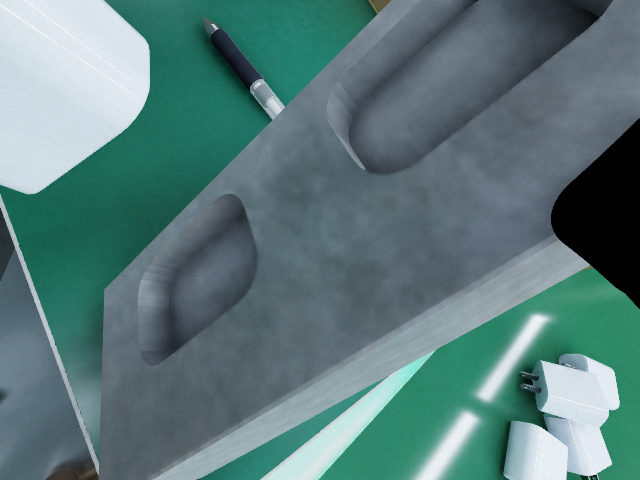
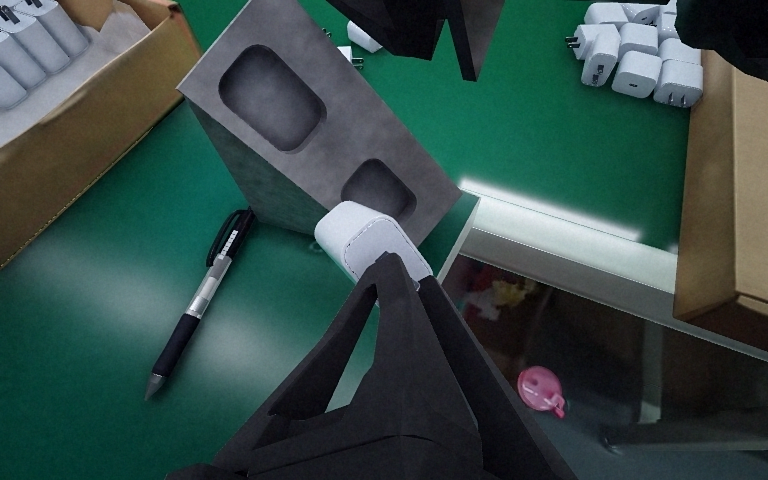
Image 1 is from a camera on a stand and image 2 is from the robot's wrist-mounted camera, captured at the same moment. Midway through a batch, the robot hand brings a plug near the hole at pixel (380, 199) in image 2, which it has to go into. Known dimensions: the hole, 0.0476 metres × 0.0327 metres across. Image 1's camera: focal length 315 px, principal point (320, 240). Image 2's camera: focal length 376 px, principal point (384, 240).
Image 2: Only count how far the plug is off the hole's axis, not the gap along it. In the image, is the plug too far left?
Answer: Yes

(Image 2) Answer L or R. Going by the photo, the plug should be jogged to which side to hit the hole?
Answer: R

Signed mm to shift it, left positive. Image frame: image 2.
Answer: -28.2 mm

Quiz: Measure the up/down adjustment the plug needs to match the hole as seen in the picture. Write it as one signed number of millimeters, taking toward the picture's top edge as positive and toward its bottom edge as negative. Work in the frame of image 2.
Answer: +9.9 mm

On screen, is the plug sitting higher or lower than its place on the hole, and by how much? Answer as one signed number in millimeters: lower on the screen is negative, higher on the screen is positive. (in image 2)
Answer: -9.9 mm

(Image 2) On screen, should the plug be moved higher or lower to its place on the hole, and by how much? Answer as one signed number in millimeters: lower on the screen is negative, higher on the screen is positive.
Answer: +9.9 mm

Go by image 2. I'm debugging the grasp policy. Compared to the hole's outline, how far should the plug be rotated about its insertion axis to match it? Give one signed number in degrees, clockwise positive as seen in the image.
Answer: -11°

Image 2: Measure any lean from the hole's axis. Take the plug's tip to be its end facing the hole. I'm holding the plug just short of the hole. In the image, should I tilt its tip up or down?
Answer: Up

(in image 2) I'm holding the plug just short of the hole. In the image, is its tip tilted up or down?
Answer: Down

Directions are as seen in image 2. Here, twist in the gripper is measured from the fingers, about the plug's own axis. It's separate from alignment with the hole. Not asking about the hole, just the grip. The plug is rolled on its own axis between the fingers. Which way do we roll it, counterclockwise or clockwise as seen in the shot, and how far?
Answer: Counterclockwise, 10°

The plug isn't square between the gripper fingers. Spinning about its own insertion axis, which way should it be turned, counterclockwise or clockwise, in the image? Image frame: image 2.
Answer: counterclockwise

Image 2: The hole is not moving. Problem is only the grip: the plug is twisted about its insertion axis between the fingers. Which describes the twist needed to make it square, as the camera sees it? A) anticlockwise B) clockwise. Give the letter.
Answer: A
